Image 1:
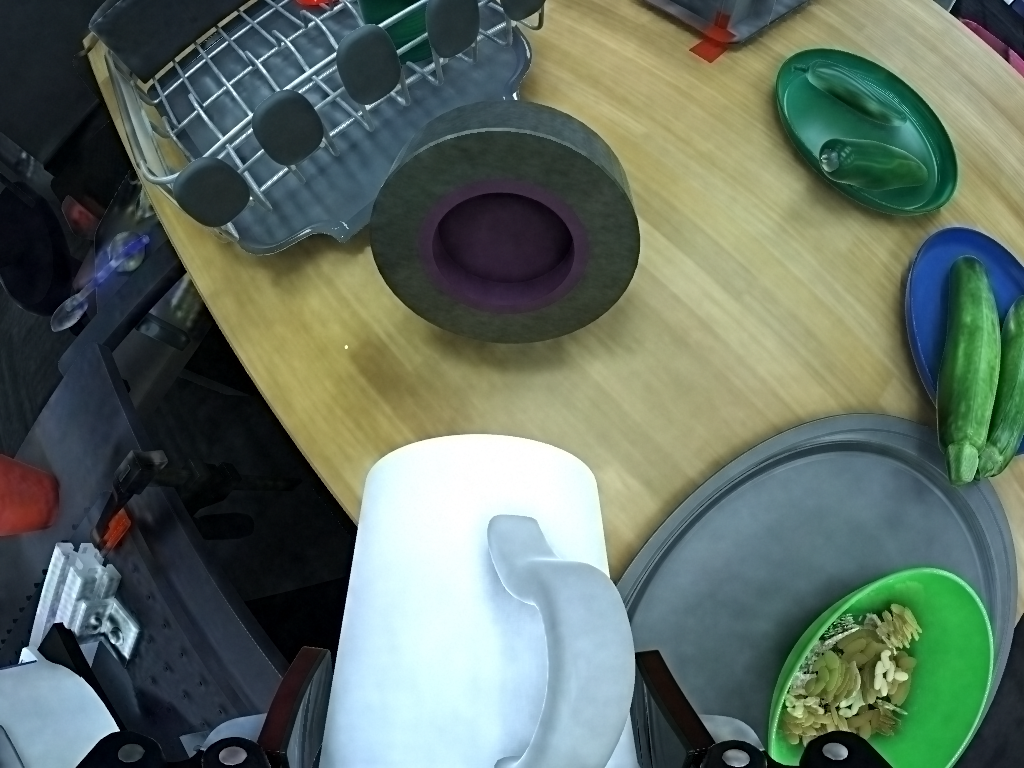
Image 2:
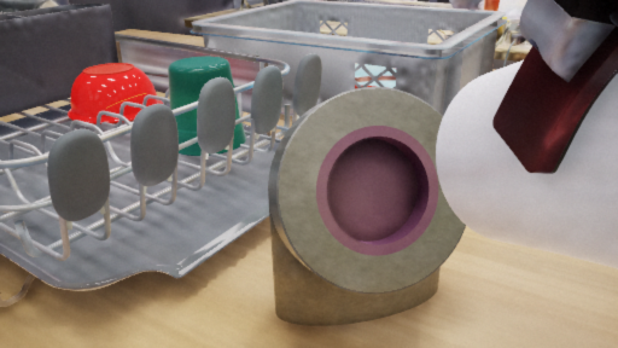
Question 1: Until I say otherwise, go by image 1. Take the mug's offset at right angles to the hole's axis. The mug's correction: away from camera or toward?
Away from the camera.
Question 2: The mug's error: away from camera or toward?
Toward the camera.
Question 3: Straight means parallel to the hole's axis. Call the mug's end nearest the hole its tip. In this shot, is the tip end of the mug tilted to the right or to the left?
It's tilted to the left.
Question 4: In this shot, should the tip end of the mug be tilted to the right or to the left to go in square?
It should be tilted to the right.
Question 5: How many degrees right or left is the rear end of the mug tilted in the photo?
5° right.
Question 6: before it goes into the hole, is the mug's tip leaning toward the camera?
no
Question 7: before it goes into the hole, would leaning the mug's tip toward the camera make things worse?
no
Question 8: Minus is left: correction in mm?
-1.8 mm
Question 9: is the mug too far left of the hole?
no
